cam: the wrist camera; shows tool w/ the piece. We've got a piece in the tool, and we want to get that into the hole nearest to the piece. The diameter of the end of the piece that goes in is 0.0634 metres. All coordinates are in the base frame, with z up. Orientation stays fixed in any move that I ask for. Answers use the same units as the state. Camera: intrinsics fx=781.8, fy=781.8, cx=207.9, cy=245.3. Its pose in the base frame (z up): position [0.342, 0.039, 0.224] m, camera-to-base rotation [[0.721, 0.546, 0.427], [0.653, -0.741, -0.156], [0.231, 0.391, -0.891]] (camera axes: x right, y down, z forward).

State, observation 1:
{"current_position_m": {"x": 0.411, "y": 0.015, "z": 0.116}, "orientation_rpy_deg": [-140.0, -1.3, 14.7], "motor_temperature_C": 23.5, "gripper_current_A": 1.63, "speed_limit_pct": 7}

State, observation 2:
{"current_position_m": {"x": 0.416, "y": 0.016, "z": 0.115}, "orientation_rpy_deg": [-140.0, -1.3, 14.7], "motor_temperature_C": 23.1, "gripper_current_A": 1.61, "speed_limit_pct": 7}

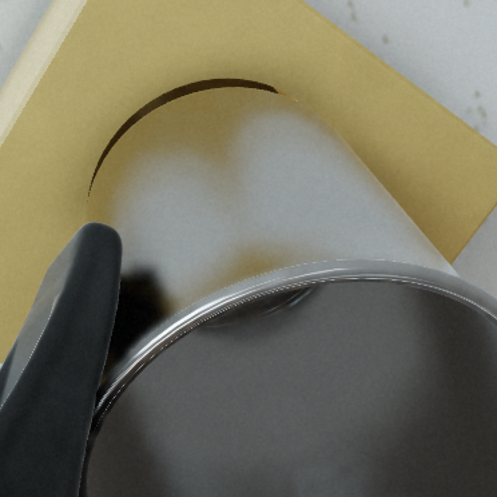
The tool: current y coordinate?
0.016 m

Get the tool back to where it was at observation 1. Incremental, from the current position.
{"x": -0.005, "y": -0.001, "z": 0.001}

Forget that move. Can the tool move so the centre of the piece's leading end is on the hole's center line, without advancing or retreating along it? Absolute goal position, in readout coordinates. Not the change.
{"x": 0.420, "y": 0.015, "z": 0.115}

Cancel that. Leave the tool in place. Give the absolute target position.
{"x": 0.416, "y": 0.016, "z": 0.115}
